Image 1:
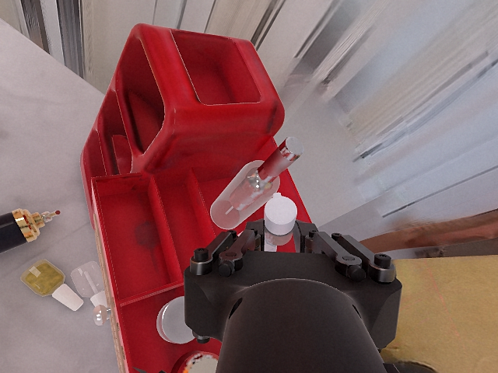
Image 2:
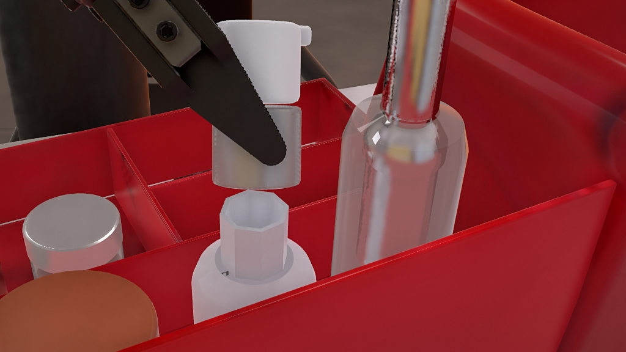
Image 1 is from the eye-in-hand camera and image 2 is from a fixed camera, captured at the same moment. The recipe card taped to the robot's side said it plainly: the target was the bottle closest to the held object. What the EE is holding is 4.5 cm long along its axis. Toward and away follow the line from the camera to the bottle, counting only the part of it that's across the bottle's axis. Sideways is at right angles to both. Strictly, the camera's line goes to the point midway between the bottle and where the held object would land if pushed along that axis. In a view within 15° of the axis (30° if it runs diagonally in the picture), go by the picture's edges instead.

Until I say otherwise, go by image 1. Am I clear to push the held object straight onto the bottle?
Not yet. Tilt the held object's back end 16° toward the bottom of the picture and 23° away from the viewer, pivoting on its leading end. Then push it straight on.
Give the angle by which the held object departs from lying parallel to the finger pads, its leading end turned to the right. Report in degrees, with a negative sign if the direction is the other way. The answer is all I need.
0
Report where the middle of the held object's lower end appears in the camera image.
x=277, y=232
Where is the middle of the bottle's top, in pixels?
x=272, y=235
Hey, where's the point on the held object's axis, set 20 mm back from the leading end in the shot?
x=279, y=223
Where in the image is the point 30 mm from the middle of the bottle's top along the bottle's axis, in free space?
x=291, y=224
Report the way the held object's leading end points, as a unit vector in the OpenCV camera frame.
[0.04, 0.51, 0.86]
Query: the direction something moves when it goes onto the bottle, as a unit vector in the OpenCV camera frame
[-0.43, 0.44, 0.79]
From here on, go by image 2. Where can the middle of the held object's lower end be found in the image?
x=256, y=183
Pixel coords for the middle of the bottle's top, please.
x=254, y=210
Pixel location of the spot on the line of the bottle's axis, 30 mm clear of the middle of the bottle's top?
x=254, y=121
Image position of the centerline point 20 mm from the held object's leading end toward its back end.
x=257, y=113
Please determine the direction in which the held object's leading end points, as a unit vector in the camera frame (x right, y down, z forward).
[-0.02, 0.99, 0.13]
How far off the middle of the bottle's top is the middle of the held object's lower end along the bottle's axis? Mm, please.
9.3 mm
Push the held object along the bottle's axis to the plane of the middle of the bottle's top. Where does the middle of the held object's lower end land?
x=256, y=209
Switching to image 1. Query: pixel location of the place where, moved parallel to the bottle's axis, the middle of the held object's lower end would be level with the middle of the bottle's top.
x=272, y=235
